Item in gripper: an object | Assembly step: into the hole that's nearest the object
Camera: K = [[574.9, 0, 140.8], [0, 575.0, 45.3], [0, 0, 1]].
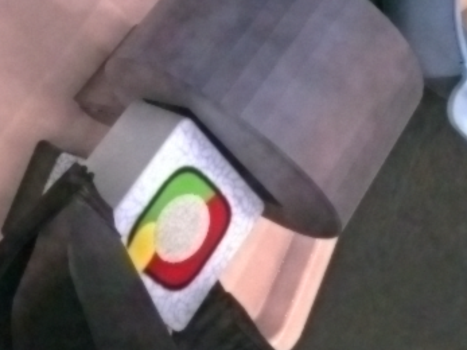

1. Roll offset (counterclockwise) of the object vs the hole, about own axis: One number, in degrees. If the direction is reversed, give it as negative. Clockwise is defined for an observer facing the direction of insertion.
-7
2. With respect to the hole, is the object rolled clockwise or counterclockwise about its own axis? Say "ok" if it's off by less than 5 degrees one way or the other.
Clockwise
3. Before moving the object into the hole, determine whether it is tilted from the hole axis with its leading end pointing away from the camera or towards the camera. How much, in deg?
1 degree towards
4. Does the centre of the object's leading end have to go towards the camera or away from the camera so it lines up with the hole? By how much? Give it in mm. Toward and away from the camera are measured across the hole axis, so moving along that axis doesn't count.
0.1 mm towards
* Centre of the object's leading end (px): (202, 150)
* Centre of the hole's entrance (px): (211, 152)
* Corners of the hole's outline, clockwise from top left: (141, 97), (188, 108), (285, 208), (230, 187)
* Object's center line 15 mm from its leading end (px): (166, 199)
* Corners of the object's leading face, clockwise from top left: (136, 96), (187, 114), (268, 204), (213, 178)
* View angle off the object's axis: 77 degrees
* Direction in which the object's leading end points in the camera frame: [0.61, -0.74, 0.29]
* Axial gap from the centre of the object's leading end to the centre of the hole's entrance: 1.1 mm
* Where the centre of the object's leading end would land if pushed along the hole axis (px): (204, 146)
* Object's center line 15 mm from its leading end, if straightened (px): (166, 199)
